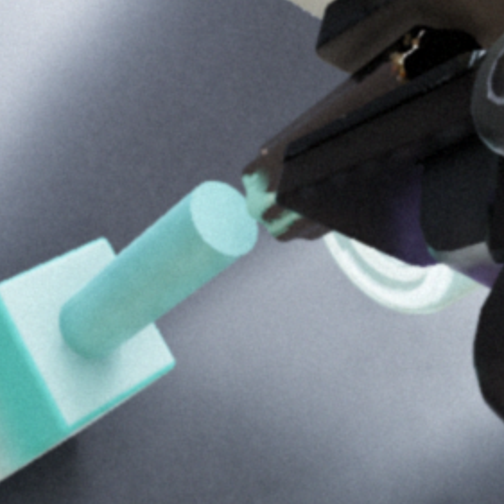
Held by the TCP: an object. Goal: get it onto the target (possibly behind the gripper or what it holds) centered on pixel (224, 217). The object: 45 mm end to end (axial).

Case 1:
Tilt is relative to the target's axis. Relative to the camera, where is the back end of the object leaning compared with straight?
Toward the camera

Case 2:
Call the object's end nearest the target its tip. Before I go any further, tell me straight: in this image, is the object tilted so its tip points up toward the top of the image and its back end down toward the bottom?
Yes

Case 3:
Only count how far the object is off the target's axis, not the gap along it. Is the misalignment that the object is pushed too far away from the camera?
Yes

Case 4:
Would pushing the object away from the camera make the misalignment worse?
Yes
